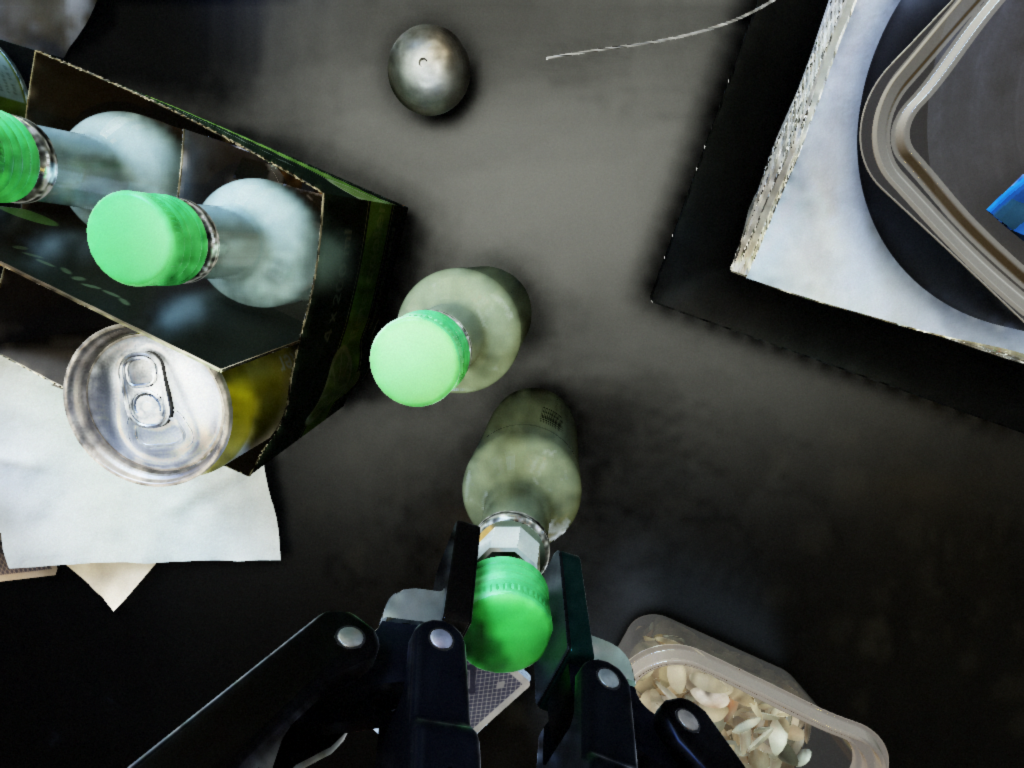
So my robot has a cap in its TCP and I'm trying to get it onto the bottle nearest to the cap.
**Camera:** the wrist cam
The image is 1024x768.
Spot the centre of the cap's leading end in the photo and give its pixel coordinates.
[501, 593]

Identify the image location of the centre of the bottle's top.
[504, 578]

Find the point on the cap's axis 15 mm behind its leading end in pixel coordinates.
[503, 629]

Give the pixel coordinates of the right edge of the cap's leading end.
[546, 597]

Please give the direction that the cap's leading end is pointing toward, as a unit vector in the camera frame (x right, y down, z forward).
[-0.05, -0.30, 0.95]

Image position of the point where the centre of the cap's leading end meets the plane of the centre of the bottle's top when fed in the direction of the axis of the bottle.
[504, 577]

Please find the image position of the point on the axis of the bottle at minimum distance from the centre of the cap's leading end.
[501, 593]

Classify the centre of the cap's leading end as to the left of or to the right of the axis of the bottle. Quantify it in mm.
0 mm

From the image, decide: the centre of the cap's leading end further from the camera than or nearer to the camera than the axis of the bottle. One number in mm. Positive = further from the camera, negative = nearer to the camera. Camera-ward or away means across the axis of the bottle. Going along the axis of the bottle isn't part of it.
0

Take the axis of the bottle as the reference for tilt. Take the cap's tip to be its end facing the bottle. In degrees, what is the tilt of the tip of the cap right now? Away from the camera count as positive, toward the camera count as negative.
-4.1°

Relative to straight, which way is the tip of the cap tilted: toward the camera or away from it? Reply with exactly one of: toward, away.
toward

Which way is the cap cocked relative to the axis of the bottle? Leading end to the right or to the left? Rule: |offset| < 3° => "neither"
left

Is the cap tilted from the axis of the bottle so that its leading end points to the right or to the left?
left
